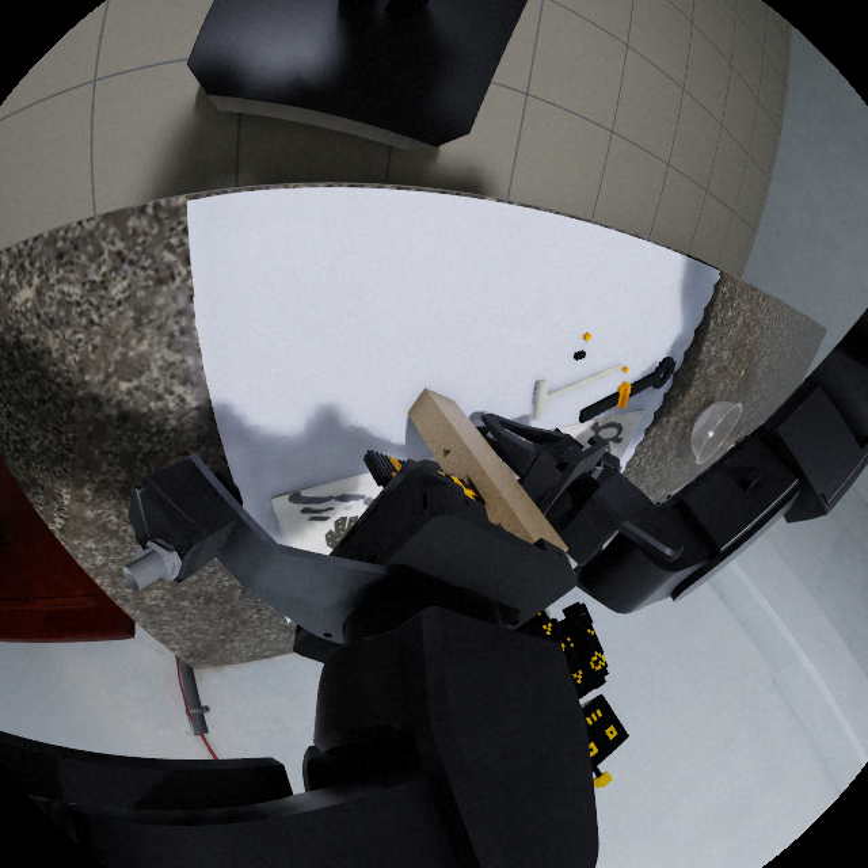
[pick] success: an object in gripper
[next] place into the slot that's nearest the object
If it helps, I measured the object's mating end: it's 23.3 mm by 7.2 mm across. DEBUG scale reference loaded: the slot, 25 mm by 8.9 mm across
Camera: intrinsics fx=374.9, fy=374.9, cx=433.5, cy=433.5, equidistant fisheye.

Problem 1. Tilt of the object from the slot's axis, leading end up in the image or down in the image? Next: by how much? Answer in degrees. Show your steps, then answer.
Leading end at (469, 494)
50 mm back along its center line: (412, 477)
If it were straight, that would be at (410, 481)
The difference has a component of 4.1 px up in the image
At about 1.81 px/mm, that's 4.1 / 1.81 = 2.3 mm
Its tail end leans asin(2.3 / 50) = 3° that way, so its leading end points down in the image
Answer: down, 3°
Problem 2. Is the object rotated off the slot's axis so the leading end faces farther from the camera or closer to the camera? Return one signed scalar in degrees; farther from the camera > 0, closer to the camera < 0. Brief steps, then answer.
Leading end at (469, 494)
50 mm back along its center line: (412, 477)
If it were straight, that would be at (410, 481)
The difference has a component of 0.8 px closer to the camera
At about 1.14 px/mm, that's 0.8 / 1.14 = 0.7 mm
Its tail end leans asin(0.7 / 50) = 1° that way, so its leading end points farther from the camera
Answer: 1
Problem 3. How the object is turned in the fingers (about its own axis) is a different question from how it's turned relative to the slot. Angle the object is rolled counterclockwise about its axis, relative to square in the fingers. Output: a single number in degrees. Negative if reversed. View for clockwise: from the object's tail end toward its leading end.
10
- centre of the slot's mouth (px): (472, 493)
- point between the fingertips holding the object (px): (412, 470)
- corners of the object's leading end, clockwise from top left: (463, 479), (482, 501), (476, 509), (457, 487)
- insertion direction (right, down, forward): [0.72, 0.25, 0.65]
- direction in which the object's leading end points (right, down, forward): [0.70, 0.29, 0.65]
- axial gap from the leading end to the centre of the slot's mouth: 2.9 mm
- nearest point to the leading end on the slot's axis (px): (469, 493)
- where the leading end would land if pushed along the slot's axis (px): (472, 494)
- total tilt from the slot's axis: 3°
